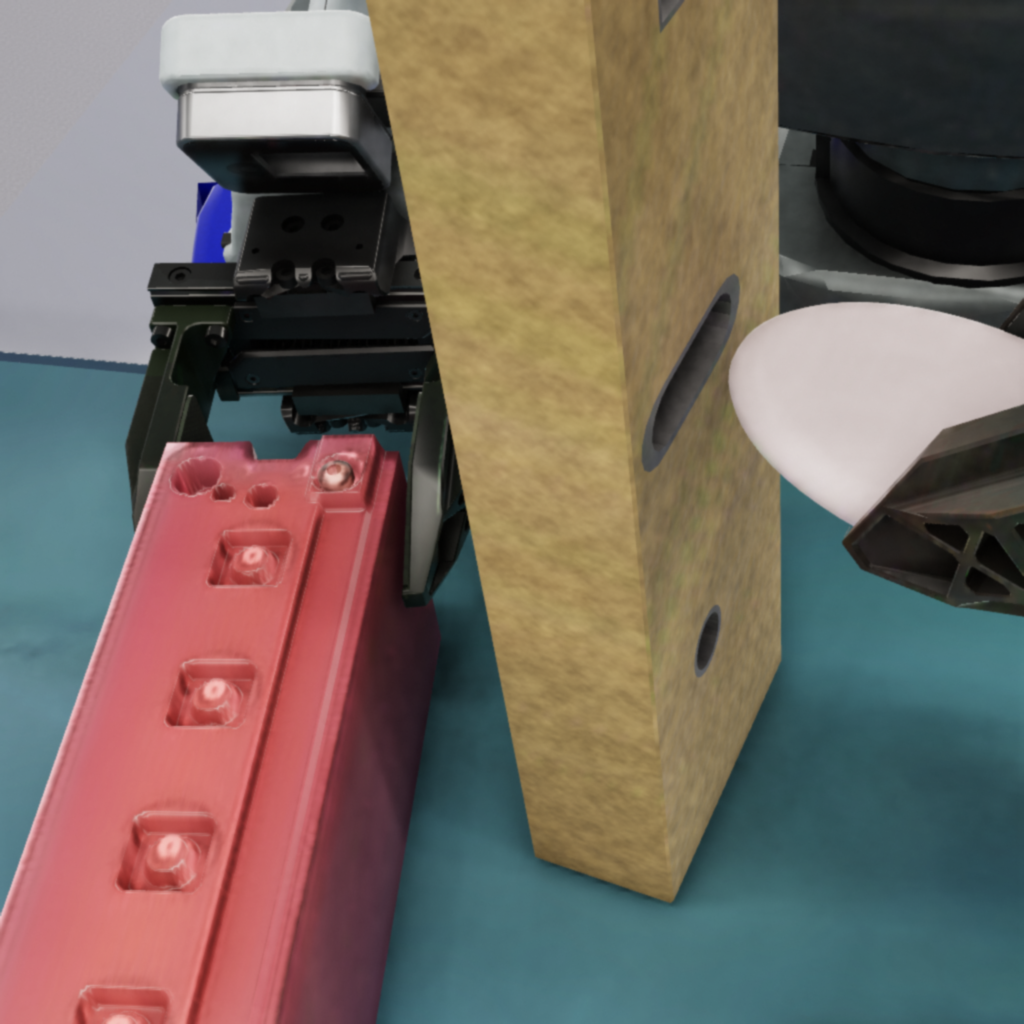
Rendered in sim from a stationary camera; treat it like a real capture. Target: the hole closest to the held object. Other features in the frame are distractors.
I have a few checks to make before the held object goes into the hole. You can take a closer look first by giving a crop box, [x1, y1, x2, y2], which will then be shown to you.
[474, 80, 1024, 630]
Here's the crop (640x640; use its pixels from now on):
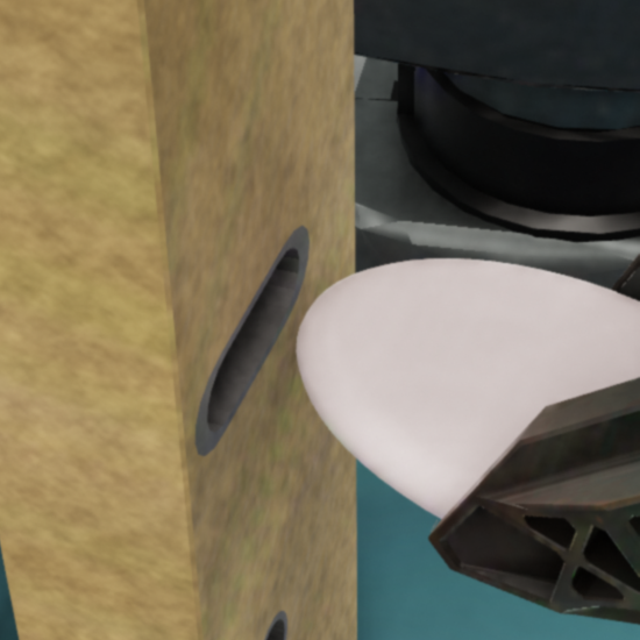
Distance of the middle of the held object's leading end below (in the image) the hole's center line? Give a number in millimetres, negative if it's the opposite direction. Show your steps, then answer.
Leading end at (312, 305), hole at (255, 337)
Gap along the axis ≈ 6.8 mm
Pushed straight in, it lands at (269, 296)
Its miss has a component of 43.2 px toward the top of the picture
Scale that way ≈ 6.88 px/mm
Offset = 43.2 / 6.88 = 6.3 mm
So: -6.3
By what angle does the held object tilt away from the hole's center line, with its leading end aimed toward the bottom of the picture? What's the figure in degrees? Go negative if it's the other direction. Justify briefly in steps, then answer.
Leading end at (312, 305)
30 mm back along its center line: (499, 387)
If it were straight, that would be at (517, 345)
The difference has a component of 44.6 px toward the bottom of the picture
At about 7.24 px/mm, that's 44.6 / 7.24 = 6.2 mm
Its rear end leans asin(6.2 / 30) = 12° that way, so its leading end points toward the top of the picture
So: -12
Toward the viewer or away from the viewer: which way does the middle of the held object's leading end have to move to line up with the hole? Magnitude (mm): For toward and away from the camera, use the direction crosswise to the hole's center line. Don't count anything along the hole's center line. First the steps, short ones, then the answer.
Leading end at (312, 305), hole at (255, 337)
Gap along the axis ≈ 6.8 mm
Pushed straight in, it lands at (269, 296)
Its miss has a component of 5.0 px away from the viewer
Scale that way ≈ 2.03 px/mm
Offset = 5.0 / 2.03 = 2.5 mm
So: 2.5 mm toward
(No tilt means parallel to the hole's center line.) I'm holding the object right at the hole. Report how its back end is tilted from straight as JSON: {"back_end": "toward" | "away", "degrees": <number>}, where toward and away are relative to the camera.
{"back_end": "toward", "degrees": 4}
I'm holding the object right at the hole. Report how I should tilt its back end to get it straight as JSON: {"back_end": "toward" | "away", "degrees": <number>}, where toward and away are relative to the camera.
{"back_end": "away", "degrees": 4}
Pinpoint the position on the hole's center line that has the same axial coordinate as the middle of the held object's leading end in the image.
(299, 346)
